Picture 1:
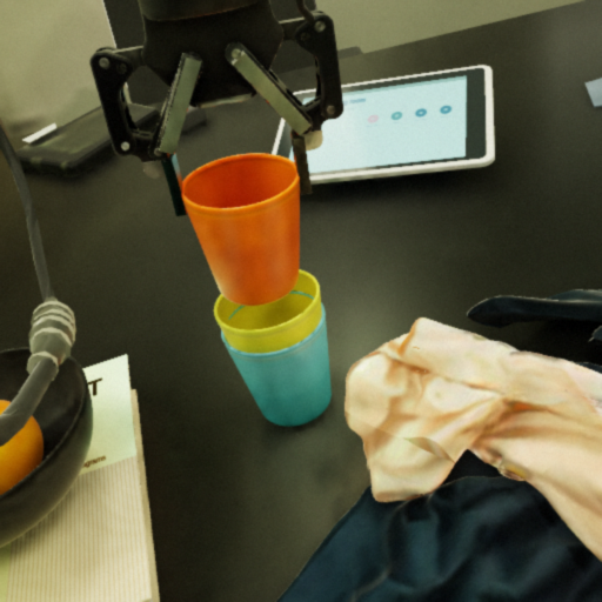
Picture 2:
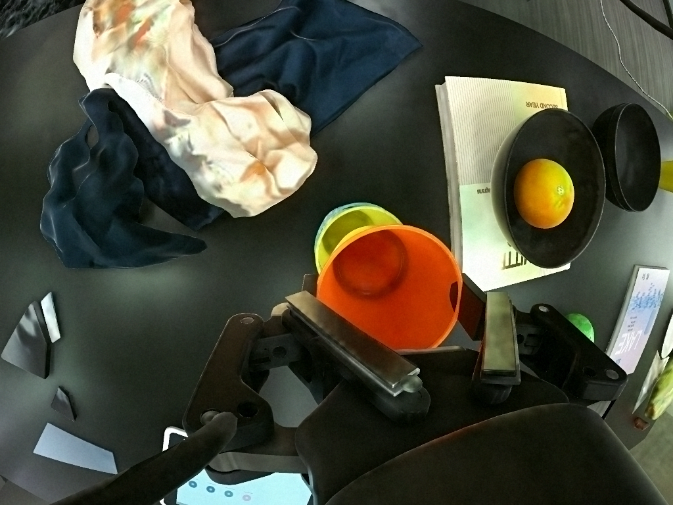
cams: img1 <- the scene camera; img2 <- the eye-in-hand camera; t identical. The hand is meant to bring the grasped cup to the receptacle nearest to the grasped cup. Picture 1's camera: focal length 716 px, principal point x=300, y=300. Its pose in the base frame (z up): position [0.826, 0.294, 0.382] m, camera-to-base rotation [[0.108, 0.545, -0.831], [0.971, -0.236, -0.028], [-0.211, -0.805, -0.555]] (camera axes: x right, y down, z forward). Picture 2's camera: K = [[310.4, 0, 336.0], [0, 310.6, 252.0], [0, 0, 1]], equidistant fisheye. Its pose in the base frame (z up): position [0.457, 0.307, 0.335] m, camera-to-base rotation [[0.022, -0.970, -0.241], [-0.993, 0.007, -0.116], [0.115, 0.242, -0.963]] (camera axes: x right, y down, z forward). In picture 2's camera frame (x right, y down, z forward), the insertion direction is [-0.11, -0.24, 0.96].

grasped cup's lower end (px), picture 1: x=259, y=285
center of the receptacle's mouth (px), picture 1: x=266, y=297
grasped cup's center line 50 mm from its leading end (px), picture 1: x=248, y=224
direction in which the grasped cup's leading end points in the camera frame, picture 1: [0.12, 0.80, 0.59]
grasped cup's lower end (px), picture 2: x=370, y=262
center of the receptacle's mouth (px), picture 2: x=365, y=255
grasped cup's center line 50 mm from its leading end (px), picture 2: x=381, y=282
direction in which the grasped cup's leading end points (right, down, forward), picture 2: [-0.03, -0.20, 0.98]
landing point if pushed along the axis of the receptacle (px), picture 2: x=367, y=259
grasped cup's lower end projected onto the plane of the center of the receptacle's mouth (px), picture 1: x=263, y=296

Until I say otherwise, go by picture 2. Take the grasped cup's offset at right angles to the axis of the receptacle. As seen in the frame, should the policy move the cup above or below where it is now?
Above

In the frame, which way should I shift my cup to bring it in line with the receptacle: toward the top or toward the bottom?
top

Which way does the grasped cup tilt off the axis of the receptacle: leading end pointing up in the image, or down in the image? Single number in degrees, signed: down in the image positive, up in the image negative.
+2.3

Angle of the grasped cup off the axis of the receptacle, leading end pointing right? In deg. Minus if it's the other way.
+5.0
